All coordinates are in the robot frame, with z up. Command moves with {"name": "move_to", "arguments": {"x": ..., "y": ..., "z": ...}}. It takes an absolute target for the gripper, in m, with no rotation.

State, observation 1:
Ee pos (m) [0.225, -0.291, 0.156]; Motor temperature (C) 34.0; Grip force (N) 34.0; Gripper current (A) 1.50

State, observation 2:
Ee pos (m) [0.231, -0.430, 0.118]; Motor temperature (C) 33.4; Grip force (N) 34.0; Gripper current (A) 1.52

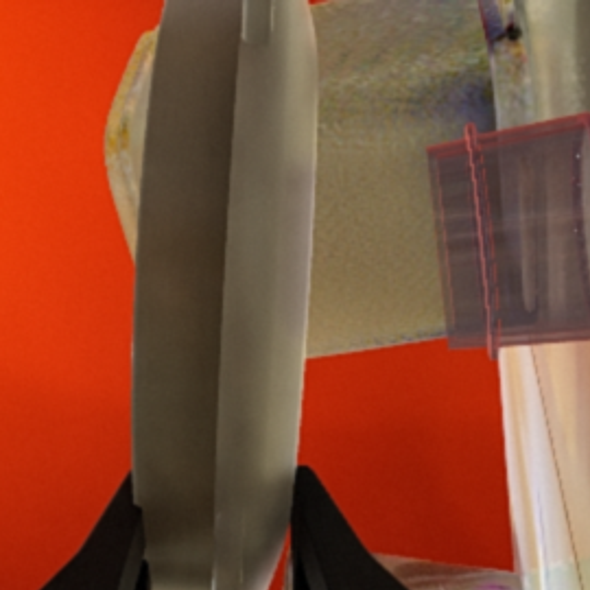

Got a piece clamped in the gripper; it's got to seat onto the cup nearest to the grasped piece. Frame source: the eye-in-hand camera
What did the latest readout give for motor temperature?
33.4 C

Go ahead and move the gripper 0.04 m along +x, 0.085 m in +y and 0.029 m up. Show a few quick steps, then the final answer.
Now at [0.231, -0.430, 0.118]
Move by [0.040, 0.085, 0.029]
x: 0.231 + 0.040 = 0.271
y: -0.430 + 0.085 = -0.345
z: 0.118 + 0.029 = 0.147
Answer: {"name": "move_to", "arguments": {"x": 0.271, "y": -0.345, "z": 0.147}}

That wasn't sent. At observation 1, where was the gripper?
[0.225, -0.291, 0.156]
